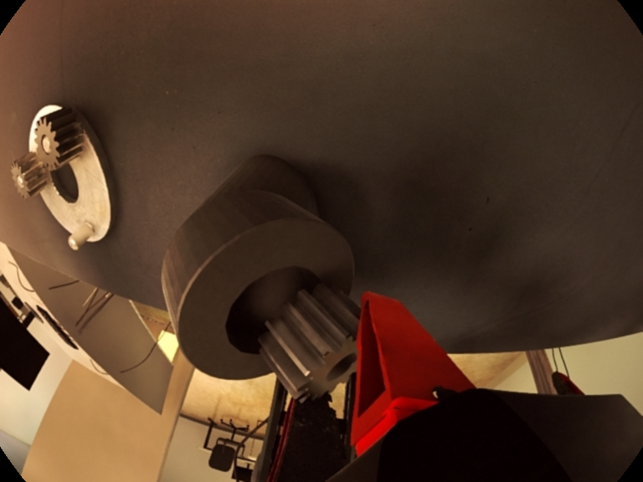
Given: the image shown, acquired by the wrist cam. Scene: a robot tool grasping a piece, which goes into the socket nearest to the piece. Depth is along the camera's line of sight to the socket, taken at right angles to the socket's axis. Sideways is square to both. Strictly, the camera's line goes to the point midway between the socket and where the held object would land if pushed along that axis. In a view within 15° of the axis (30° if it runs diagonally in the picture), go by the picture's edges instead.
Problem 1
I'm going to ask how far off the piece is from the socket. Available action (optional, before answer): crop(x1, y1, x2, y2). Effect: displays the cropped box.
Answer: crop(210, 230, 420, 440)
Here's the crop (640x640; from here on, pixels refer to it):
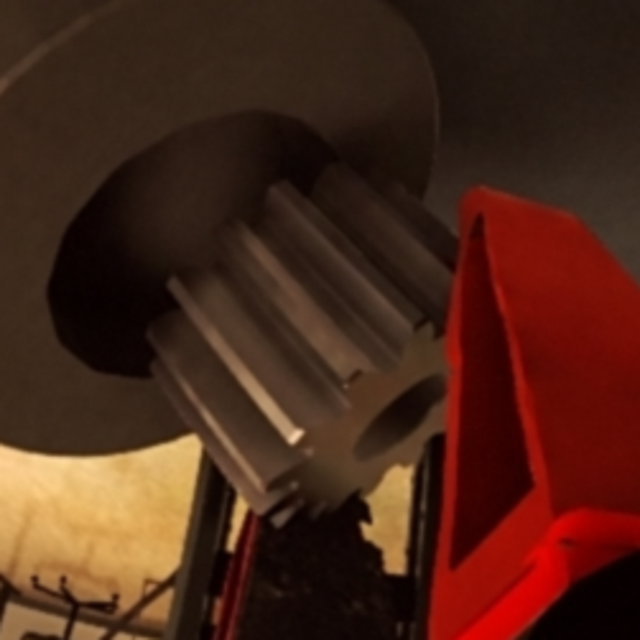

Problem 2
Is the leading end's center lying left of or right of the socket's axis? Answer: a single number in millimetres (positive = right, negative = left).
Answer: +5.0

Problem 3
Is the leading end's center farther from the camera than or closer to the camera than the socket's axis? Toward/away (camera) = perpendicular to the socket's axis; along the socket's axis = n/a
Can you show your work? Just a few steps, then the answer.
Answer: Leading end at (282, 286), socket at (207, 257)
Gap along the axis ≈ 3.0 mm
Pushed straight in, it lands at (270, 273)
Its miss has a component of 51.8 px farther from the camera
Scale that way ≈ 4.52 px/mm
Offset = 51.8 / 4.52 = 11.5 mm
So: farther

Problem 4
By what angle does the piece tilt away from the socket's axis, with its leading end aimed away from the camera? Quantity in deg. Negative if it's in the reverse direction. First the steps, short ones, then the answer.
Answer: If it were straight, the piece would be seen about 56° from end-on
It's seen about 60° from end-on
Its tail end leans 60 - 56 = 4° farther from the camera, so its leading end points closer to the camera
So: -4
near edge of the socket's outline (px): (124, 161)
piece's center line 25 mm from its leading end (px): (402, 416)
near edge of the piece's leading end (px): (224, 214)
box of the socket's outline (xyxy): [48, 109, 342, 378]
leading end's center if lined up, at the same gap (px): (219, 272)
